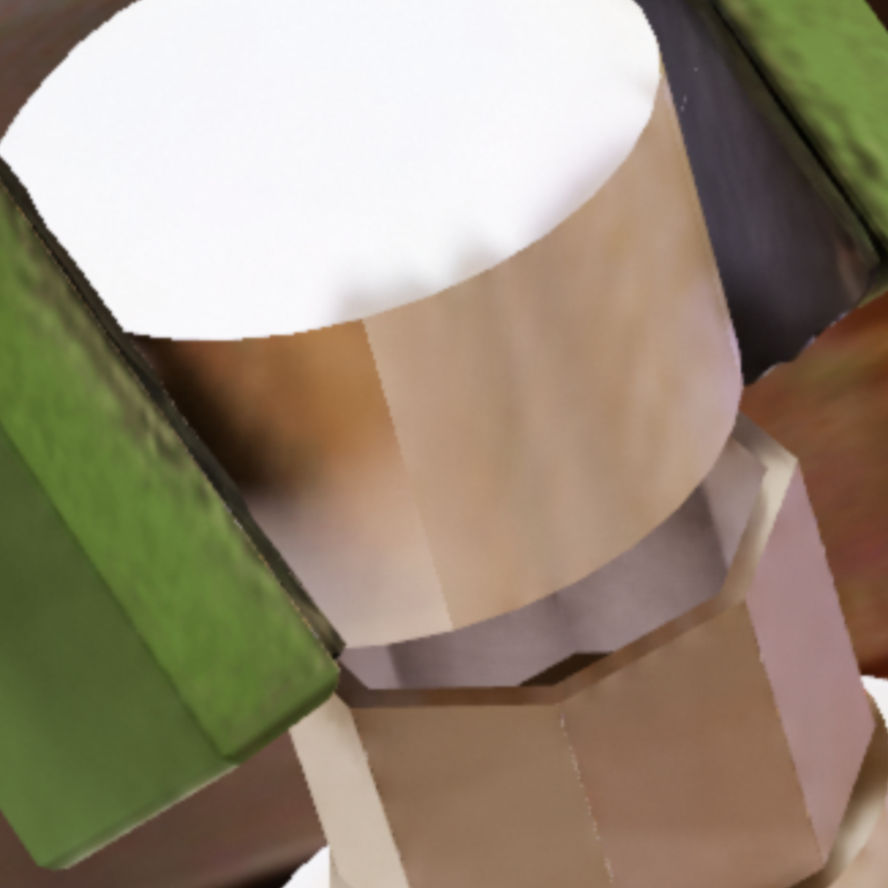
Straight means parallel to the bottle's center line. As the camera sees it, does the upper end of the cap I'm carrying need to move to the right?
No
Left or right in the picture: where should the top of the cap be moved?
Left
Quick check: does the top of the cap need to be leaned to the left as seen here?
Yes.
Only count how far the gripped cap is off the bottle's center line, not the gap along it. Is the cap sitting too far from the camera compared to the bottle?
Yes
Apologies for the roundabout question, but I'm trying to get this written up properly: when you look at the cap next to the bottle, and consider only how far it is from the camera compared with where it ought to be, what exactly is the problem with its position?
It's too far from the camera
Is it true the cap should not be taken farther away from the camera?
Yes
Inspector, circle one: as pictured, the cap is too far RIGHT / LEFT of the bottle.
Left
